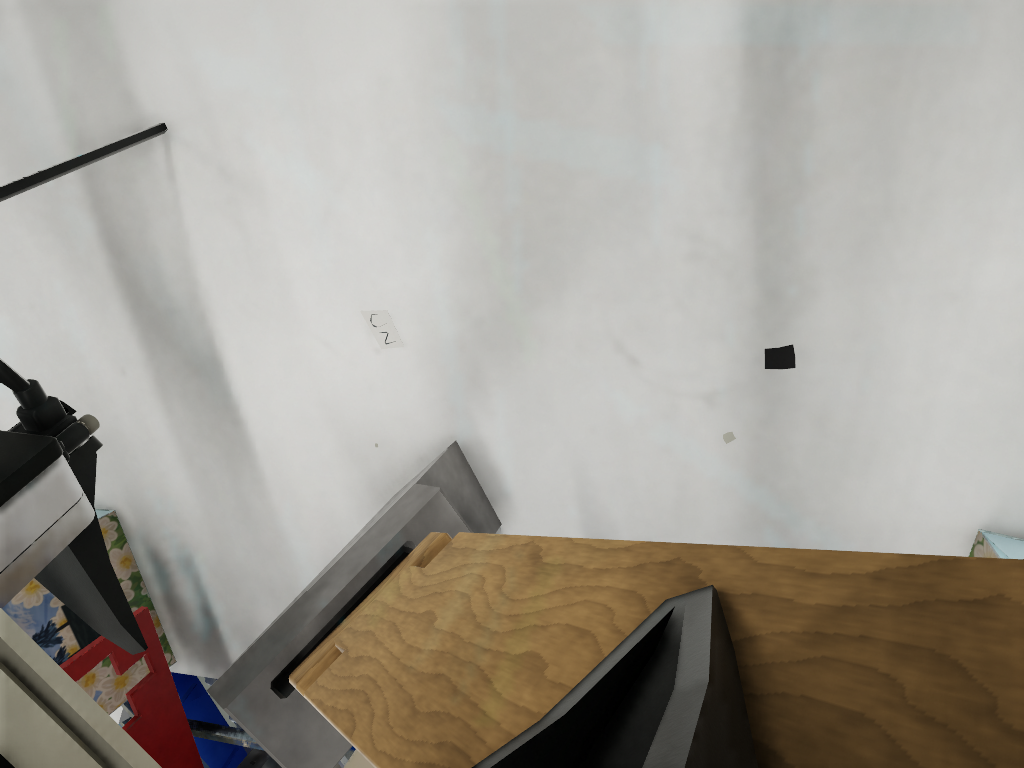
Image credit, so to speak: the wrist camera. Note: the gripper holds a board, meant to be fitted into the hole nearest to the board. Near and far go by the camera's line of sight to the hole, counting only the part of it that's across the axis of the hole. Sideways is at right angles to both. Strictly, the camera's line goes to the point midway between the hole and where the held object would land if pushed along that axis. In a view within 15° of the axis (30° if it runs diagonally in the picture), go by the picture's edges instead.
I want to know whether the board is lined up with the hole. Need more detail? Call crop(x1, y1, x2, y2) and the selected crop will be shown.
crop(230, 178, 820, 768)
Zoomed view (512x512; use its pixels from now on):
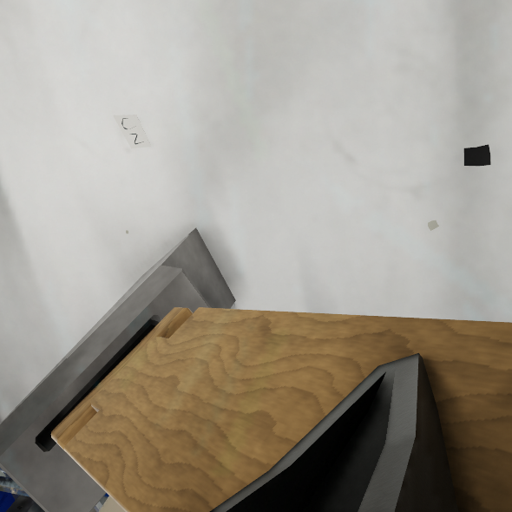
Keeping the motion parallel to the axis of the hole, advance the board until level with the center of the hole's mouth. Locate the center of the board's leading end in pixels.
(106, 365)
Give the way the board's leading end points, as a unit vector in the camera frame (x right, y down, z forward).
[-0.46, 0.15, 0.88]
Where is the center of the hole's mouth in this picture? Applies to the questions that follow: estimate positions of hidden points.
(104, 379)
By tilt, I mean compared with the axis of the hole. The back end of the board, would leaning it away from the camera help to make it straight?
Yes
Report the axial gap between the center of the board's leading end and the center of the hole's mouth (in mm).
14.4
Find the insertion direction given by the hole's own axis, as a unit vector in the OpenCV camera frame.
[-0.59, 0.03, 0.80]
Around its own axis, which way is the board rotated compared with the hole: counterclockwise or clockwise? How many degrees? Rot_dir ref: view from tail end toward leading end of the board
0 degrees
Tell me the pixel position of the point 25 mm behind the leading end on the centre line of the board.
(141, 379)
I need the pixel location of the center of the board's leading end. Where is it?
(121, 372)
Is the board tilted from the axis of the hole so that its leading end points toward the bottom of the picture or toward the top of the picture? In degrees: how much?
1 degree down
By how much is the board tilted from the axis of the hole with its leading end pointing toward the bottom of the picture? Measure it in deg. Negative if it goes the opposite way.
1
